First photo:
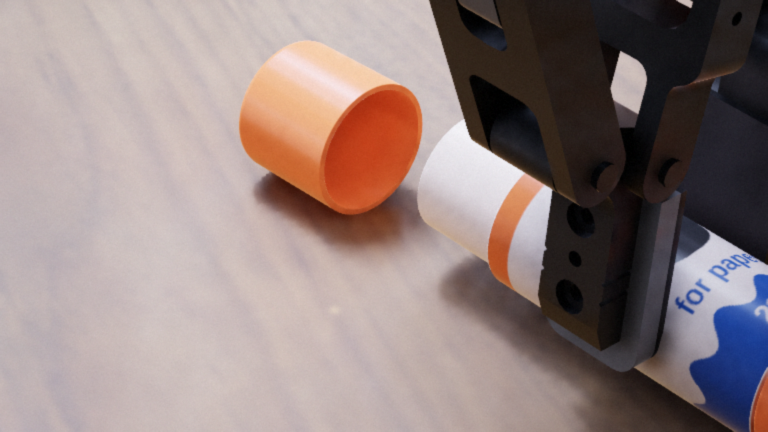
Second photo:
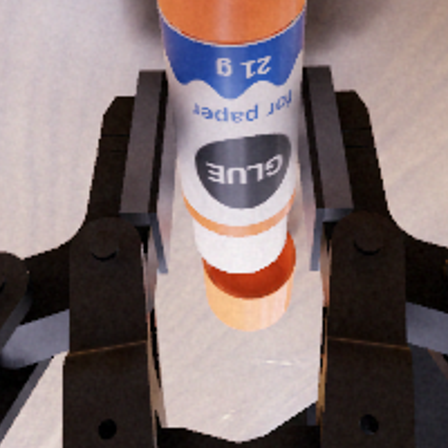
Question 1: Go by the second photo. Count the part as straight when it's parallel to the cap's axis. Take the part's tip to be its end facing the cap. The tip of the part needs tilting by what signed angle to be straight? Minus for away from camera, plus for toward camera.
-3°
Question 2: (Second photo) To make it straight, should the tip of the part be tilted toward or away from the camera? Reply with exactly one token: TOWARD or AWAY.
AWAY
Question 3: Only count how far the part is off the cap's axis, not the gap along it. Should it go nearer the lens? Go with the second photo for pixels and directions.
No
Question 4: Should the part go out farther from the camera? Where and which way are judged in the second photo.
Yes
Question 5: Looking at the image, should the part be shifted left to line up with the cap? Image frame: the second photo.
No
